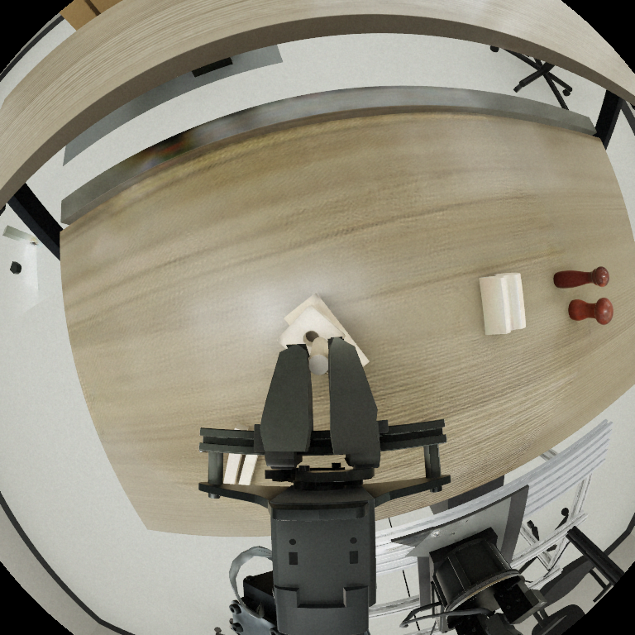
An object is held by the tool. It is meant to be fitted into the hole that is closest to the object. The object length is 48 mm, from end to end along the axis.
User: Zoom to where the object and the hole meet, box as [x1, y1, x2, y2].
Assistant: [270, 290, 370, 390]
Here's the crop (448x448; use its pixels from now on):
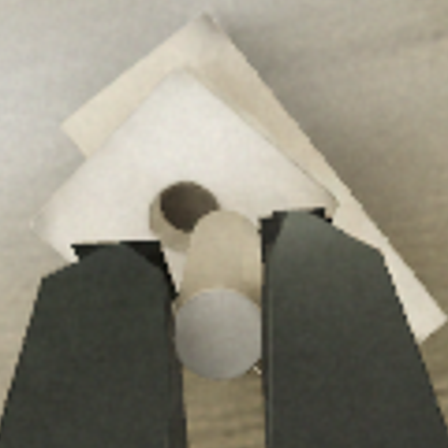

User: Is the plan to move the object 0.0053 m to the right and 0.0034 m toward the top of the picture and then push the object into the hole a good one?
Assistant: No. That move goes the wrong way. Swing the object's rear end 2 deg toward the top of the picture, pivoting on its leading end. Move the object 0.0053 m to the left and 0.0034 m toward the top of the picture. Then slide it straight in.

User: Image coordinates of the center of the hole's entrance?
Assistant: (185, 217)

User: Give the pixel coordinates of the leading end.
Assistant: (225, 243)

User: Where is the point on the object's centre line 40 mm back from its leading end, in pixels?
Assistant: (219, 316)

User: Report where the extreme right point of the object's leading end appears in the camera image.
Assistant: (260, 243)

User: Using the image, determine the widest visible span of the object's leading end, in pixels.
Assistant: 70 px

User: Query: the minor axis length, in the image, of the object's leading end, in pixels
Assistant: 68 px

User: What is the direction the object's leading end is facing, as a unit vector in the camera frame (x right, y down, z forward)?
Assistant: [0.02, -0.09, 1.00]

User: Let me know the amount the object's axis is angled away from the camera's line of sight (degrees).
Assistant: 11 deg

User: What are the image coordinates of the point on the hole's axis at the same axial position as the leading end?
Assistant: (185, 217)

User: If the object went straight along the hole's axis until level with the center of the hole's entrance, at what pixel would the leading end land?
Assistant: (225, 242)

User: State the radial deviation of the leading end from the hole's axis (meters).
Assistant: 0.0063 m
